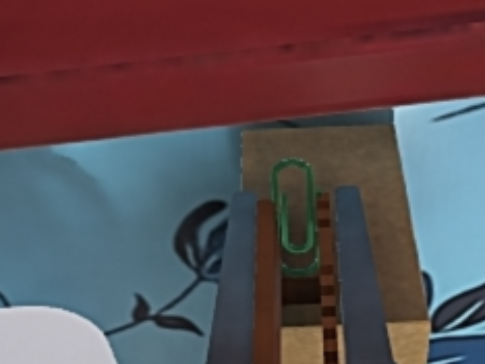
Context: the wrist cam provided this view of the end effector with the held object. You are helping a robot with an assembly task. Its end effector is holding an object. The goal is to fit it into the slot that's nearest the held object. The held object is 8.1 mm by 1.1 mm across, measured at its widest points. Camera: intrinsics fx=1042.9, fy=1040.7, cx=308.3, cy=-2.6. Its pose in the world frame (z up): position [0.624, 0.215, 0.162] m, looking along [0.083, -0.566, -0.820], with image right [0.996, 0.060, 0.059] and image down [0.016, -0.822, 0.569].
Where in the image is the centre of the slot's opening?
(301, 291)
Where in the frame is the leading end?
(298, 275)
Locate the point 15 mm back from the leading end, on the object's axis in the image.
(297, 218)
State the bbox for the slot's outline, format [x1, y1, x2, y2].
[264, 276, 339, 306]
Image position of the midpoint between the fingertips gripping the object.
(298, 227)
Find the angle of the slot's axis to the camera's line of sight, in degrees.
40
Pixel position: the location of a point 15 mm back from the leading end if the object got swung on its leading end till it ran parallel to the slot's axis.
(298, 214)
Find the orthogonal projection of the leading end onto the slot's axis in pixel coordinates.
(301, 283)
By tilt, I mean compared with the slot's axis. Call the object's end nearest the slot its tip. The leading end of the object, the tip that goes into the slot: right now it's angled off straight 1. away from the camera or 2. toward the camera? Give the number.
1
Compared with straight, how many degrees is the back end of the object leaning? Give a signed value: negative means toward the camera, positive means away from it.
-4°
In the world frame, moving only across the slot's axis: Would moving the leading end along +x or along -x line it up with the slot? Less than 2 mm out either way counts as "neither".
neither
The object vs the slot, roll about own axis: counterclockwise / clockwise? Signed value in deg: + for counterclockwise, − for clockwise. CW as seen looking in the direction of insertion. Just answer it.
-3
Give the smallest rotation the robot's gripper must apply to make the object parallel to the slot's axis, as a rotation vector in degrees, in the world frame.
[-4, 0, -1]
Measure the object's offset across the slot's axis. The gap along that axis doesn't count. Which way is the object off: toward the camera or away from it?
Away from the camera, 1.9 mm.
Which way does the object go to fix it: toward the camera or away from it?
Toward the camera, 1.9 mm.
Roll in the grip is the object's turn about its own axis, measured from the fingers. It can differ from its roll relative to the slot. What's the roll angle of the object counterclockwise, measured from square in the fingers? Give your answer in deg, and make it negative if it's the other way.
-1
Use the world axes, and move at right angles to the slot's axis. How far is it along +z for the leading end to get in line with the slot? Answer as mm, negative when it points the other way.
+1.9
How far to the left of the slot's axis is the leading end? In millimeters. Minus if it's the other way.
+0.4
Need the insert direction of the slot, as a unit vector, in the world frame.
[0.06, -1.00, 0.00]
